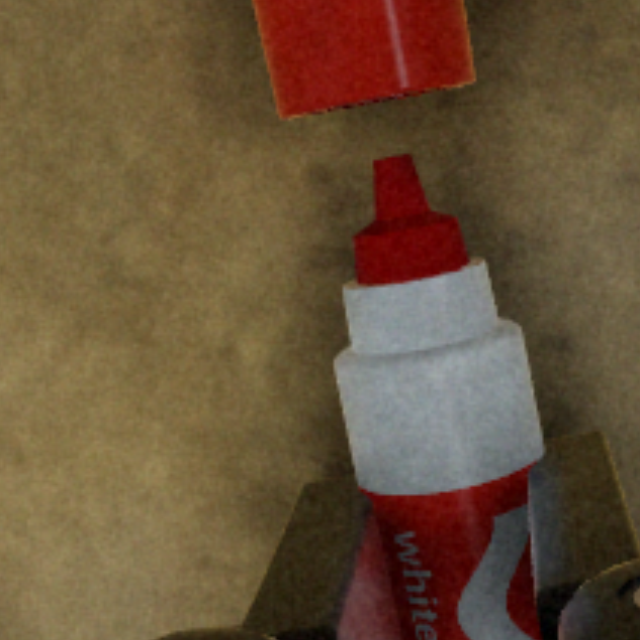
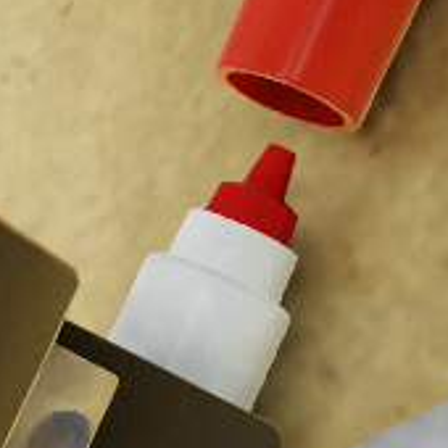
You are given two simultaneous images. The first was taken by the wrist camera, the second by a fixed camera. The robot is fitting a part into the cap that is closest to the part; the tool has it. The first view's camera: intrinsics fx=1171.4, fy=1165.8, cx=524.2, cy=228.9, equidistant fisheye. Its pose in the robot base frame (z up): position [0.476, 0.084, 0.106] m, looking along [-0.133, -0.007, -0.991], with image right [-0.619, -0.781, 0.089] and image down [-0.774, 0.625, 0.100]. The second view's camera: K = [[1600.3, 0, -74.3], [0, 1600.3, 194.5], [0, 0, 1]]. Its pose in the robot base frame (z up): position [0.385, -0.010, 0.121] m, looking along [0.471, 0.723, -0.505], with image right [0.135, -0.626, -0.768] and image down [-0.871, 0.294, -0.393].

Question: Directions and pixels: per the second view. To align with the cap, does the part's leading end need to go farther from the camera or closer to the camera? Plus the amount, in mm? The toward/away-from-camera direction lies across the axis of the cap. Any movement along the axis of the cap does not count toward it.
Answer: 1 mm closer
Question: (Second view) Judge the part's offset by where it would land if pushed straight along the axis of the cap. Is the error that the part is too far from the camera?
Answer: Yes
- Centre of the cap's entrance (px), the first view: (377, 100)
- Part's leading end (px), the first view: (391, 156)
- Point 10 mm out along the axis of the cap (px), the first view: (401, 219)
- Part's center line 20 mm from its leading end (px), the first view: (435, 386)
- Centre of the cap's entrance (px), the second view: (285, 99)
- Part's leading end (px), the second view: (282, 149)
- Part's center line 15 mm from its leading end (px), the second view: (223, 276)
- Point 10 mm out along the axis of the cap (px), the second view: (247, 185)
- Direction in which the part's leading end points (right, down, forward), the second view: [0.43, -0.90, 0.08]
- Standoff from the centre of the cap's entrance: 5 mm
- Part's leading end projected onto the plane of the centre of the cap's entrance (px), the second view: (300, 109)
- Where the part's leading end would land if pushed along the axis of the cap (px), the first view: (381, 100)
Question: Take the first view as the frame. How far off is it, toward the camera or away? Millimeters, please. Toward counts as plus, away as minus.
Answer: -2 mm
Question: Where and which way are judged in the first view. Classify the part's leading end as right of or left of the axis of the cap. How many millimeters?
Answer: 0 mm
